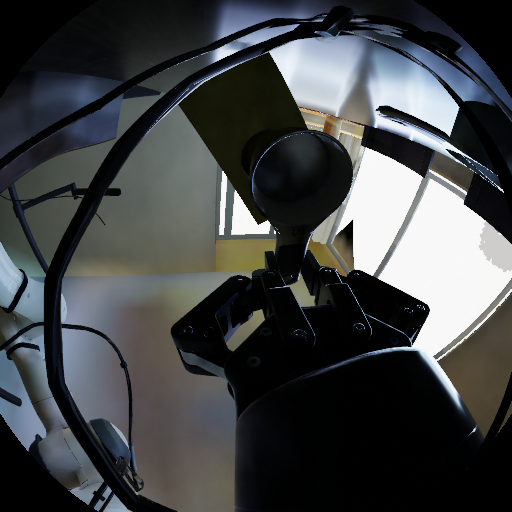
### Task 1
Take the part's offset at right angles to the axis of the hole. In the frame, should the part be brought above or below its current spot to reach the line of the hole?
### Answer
Below
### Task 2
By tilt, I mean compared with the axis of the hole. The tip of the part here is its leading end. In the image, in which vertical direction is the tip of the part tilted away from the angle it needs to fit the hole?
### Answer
Up
